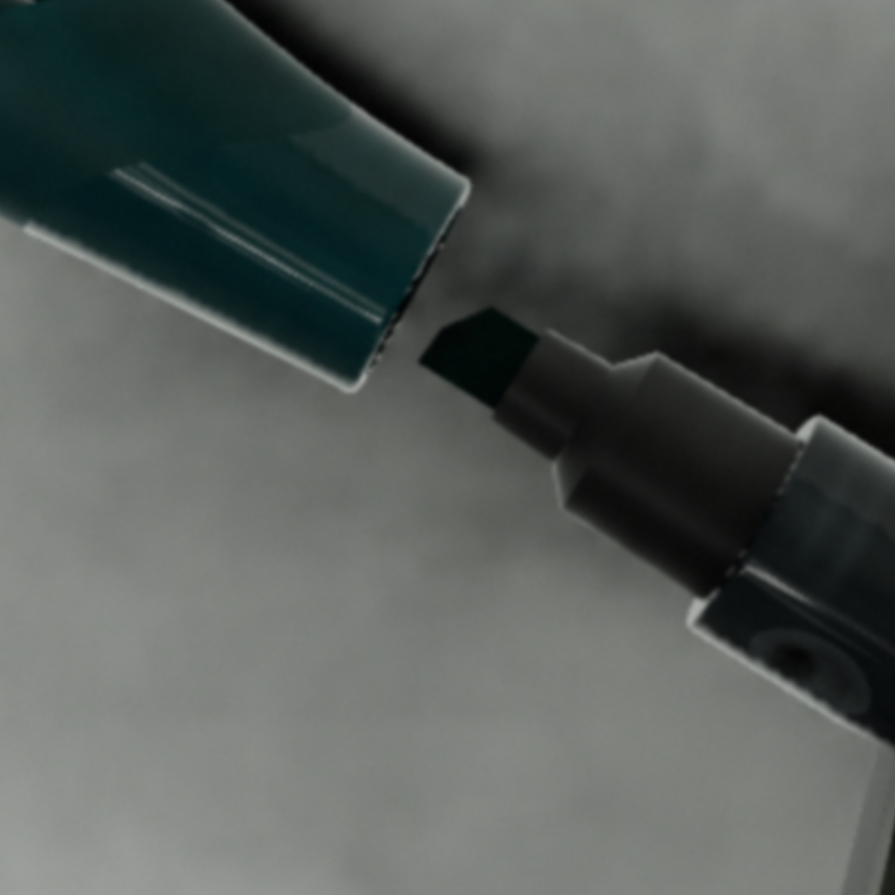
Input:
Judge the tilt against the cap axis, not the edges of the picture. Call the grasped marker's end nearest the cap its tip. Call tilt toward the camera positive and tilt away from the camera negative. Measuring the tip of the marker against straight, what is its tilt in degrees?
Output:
-3°
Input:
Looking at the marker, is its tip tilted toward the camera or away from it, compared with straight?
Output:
away
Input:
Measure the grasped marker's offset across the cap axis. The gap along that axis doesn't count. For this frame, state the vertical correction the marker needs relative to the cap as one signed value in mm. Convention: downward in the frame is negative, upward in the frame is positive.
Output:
+2 mm
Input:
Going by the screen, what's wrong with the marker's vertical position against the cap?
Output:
It's low
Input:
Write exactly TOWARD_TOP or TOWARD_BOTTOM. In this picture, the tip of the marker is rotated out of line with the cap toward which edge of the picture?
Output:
TOWARD_TOP
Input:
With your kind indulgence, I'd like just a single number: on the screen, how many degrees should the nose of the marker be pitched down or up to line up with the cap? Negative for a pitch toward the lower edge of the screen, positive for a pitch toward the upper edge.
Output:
-3°
